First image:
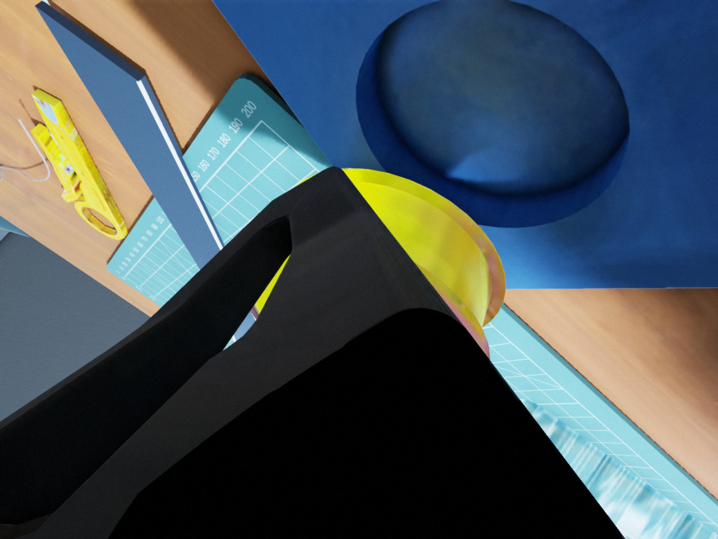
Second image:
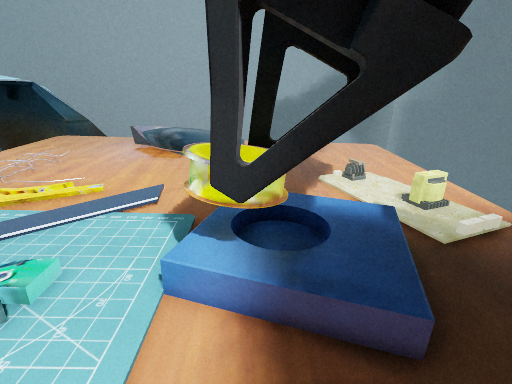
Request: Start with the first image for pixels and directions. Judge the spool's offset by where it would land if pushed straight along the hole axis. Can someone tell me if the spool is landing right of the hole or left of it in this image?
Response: It's landing left of it.
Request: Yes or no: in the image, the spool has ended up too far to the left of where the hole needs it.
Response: Yes
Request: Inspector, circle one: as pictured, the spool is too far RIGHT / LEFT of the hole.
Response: Left
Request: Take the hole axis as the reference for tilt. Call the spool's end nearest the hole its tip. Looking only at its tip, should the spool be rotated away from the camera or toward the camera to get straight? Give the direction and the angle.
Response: Toward the camera, 5.1°
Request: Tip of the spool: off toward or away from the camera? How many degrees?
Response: Away, 5.1°
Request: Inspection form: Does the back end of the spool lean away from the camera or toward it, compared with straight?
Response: The back end leans 5.1° toward the camera.
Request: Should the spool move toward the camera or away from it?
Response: toward
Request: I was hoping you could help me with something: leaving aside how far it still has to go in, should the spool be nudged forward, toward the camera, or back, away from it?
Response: forward
